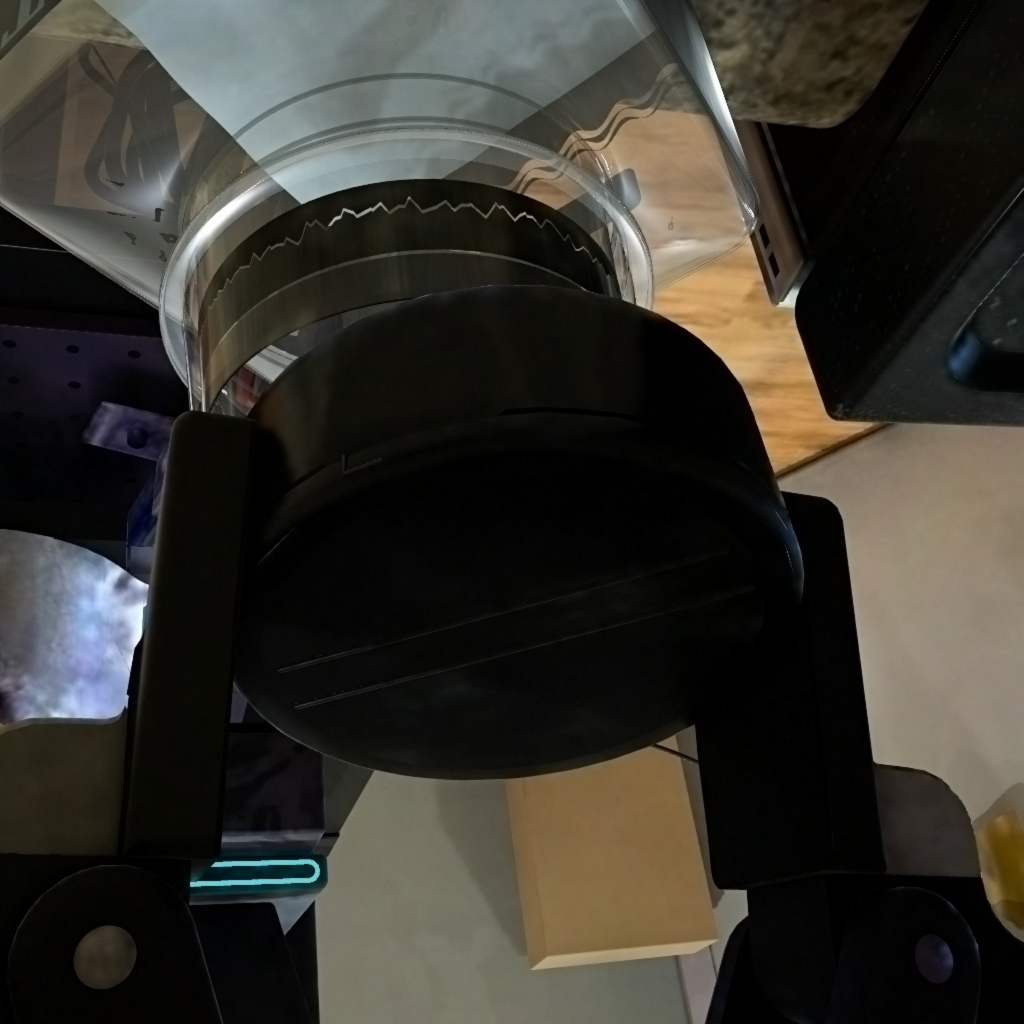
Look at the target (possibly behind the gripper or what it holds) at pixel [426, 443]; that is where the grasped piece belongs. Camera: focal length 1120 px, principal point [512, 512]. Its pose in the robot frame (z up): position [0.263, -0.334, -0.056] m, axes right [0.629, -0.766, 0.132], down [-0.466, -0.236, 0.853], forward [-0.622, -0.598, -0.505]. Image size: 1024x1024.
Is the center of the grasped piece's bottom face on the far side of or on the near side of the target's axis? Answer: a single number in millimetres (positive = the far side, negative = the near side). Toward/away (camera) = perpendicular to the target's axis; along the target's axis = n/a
1
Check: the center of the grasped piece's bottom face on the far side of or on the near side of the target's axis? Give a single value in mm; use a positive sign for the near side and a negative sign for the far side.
-1
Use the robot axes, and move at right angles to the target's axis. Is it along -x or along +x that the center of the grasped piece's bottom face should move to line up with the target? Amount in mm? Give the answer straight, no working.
-x, 4 mm
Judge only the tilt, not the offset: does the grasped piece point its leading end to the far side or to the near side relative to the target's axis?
Far side
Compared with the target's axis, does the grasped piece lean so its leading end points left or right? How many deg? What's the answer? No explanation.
Right, 1.3°
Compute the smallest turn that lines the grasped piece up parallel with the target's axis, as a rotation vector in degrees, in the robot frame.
[8, -7, 0]
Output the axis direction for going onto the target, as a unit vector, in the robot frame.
[0.00, 0.00, -1.00]
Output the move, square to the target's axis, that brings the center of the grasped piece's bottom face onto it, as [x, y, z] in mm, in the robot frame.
[-4.0, 5.4, 0.0]
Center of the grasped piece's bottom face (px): [497, 492]
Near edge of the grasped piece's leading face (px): [477, 281]
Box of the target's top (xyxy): [189, 287, 648, 555]
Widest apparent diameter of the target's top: 461 px
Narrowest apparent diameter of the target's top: 263 px
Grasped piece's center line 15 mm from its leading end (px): [511, 607]
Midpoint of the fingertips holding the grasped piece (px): [504, 465]
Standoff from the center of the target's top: 7 mm
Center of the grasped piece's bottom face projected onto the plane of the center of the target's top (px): [489, 438]
